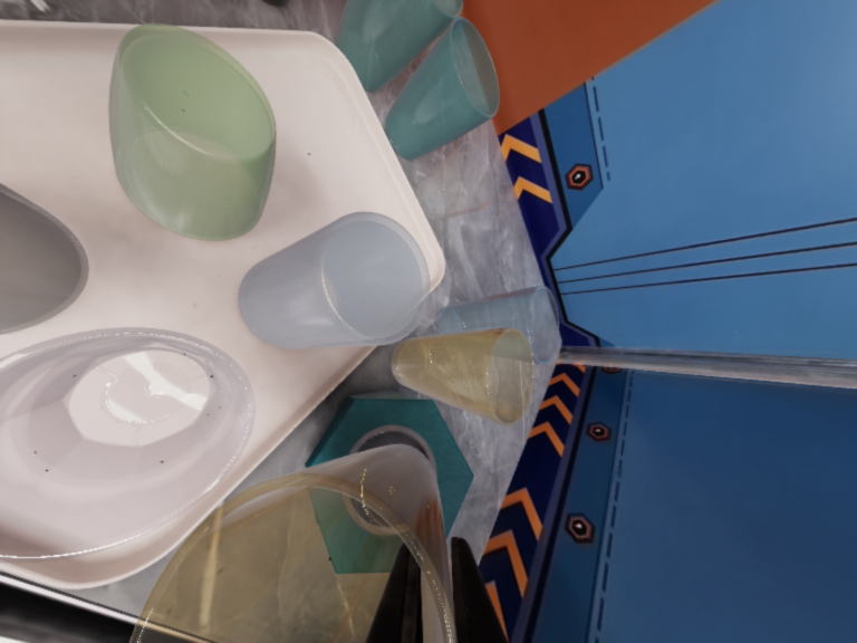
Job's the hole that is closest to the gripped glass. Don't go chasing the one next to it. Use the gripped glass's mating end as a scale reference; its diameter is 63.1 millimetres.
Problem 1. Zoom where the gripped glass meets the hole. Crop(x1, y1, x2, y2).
crop(150, 293, 500, 643)
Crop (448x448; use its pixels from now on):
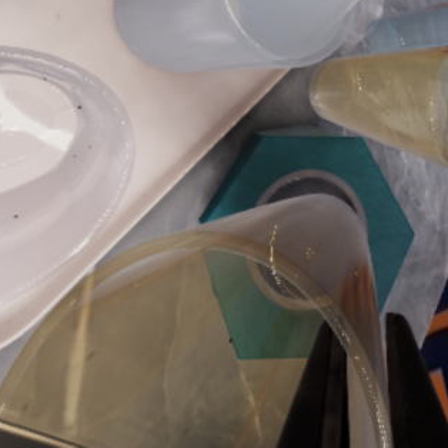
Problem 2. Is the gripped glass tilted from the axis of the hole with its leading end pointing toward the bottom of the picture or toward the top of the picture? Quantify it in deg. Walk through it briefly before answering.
Leading end at (318, 248)
50 mm back along its center line: (296, 284)
If it were straight, that would be at (313, 271)
The difference has a component of 12.9 px toward the bottom of the picture
At about 2.69 px/mm, that's 12.9 / 2.69 = 4.8 mm
Its rear end leans asin(4.8 / 50) = 6° that way, so its leading end points toward the top of the picture
Answer: 6° up
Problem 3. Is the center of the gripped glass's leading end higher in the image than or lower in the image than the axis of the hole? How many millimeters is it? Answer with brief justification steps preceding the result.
Leading end at (318, 248), hole at (307, 234)
Gap along the axis ≈ 9.6 mm
Pushed straight in, it lands at (318, 244)
Its miss has a component of 10.1 px toward the bottom of the picture
Scale that way ≈ 1.86 px/mm
Offset = 10.1 / 1.86 = 5.4 mm
Answer: 5.4 mm lower
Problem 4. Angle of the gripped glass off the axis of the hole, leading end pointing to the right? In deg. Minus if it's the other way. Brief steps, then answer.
Leading end at (318, 248)
50 mm back along its center line: (296, 284)
If it were straight, that would be at (313, 271)
The difference has a component of 17.0 px to the left
At about 2.23 px/mm, that's 17.0 / 2.23 = 7.6 mm
Its rear end leans asin(7.6 / 50) = 9° that way, so its leading end points to the right
Answer: 9
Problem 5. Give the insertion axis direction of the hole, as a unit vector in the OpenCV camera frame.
[-0.07, 0.39, 0.92]
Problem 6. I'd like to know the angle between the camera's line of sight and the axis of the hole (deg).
9
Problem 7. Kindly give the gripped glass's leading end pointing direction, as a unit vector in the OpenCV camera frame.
[0.09, 0.30, 0.95]
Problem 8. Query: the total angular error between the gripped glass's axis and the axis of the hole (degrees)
10
